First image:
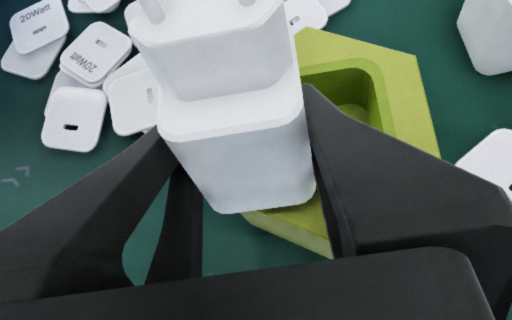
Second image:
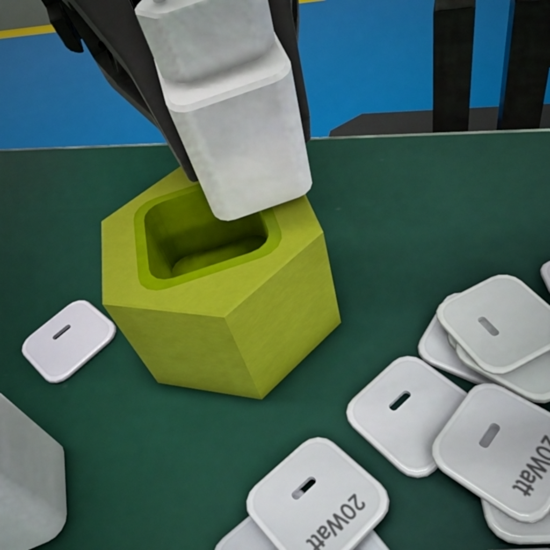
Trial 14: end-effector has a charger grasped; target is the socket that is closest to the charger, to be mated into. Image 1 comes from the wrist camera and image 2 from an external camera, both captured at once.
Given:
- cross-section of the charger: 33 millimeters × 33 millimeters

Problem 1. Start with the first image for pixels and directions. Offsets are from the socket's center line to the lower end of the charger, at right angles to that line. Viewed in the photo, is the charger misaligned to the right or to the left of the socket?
Left
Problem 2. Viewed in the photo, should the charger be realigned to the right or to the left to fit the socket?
Right
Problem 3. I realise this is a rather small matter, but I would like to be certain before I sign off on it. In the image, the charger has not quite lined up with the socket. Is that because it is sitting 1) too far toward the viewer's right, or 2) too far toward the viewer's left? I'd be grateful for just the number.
2
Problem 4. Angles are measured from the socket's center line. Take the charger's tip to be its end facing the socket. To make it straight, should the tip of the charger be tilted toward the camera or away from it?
The tip should be tilted 8° away from the camera.
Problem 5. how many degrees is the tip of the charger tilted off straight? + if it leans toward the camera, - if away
+8°
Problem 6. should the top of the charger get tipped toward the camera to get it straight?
yes
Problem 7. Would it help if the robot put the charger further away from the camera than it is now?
Yes
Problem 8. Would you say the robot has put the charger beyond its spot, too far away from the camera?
No
